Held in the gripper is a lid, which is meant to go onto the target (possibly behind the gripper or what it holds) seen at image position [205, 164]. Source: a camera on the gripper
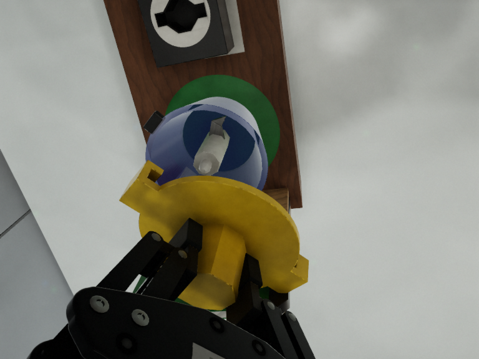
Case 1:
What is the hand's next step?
Swing the lid's tail end 14.6° towards the camera, pivoting on its leading end. Shift the lid 17.9 mm left. Then push it straight on.
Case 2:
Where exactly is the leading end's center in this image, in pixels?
(223, 222)
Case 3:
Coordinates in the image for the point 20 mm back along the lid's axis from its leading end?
(213, 258)
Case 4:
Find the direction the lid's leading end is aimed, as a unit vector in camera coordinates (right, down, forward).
[0.17, -0.65, 0.74]
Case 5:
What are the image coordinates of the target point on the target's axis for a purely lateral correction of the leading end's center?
(186, 206)
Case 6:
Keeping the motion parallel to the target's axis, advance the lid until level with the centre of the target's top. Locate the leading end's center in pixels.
(235, 178)
